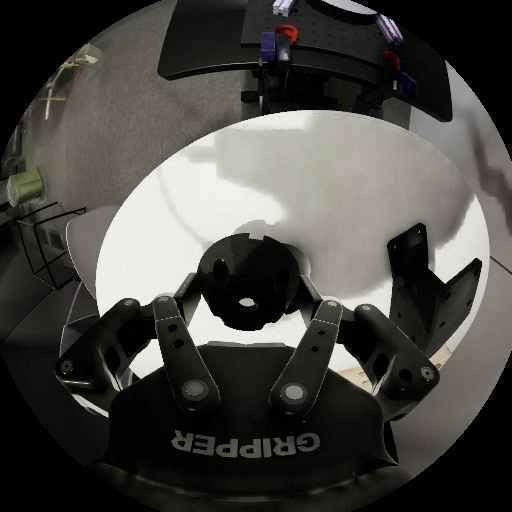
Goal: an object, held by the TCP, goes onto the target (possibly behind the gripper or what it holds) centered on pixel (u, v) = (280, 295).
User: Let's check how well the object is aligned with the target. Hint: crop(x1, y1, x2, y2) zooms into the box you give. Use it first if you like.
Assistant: crop(160, 150, 370, 360)
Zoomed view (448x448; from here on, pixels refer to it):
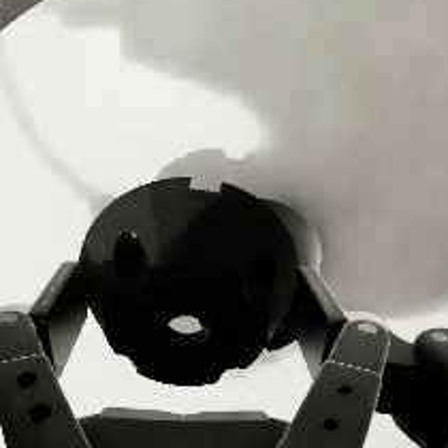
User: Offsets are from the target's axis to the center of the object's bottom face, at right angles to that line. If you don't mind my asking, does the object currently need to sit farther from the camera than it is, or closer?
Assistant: farther
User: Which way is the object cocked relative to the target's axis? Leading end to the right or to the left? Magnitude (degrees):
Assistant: Left, 5°
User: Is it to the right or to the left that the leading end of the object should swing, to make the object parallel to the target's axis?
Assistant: Right
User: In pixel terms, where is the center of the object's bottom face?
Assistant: (188, 283)
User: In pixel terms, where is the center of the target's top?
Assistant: (257, 309)
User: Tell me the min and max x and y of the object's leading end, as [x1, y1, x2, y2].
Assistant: [78, 178, 298, 361]
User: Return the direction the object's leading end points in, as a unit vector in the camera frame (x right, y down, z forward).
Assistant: [-0.02, -0.45, 0.90]
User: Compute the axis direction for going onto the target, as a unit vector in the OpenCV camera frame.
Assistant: [0.07, -0.45, 0.89]
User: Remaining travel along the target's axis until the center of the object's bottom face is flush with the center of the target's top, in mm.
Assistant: 14.9 mm
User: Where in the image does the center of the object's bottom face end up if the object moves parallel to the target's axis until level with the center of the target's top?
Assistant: (192, 259)
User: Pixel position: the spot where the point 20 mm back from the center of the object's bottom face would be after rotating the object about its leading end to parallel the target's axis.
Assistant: (180, 322)
